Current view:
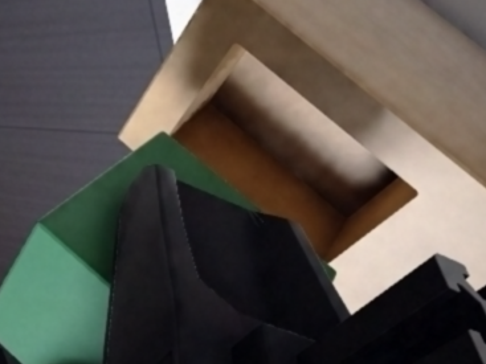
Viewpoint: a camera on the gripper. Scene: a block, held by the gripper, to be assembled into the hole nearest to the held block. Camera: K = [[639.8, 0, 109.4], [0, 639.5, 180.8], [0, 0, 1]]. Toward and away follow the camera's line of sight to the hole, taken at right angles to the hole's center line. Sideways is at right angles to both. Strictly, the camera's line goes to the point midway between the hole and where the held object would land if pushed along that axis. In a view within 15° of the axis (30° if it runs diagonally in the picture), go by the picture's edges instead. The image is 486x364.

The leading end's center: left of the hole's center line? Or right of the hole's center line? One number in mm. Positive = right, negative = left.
-0.7

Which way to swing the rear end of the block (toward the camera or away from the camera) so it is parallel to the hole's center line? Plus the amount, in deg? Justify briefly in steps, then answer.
Leading end at (209,243)
10 mm back along its center line: (187,270)
If it were straight, that would be at (183,275)
The difference has a component of 6.1 px toward the camera
At about 3.82 px/mm, that's 6.1 / 3.82 = 1.6 mm
Its rear end leans asin(1.6 / 10) = 9° that way, so its leading end points away from the camera
Final answer: away, 9°

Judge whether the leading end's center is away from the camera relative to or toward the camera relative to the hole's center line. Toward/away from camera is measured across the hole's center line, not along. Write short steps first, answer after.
Leading end at (209,243), hole at (277,165)
Gap along the axis ≈ 25.2 mm
Pushed straight in, it lands at (263,176)
Its miss has a component of 17.7 px away from the camera
Scale that way ≈ 3.9 px/mm
Offset = 17.7 / 3.9 = 4.5 mm
Final answer: away
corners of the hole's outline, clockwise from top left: (235,41), (420,193), (315,273), (163,142)
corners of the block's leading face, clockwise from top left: (162,128), (339,271), (252,350), (102,220)
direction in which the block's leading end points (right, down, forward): [0.50, -0.38, 0.78]
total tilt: 9°
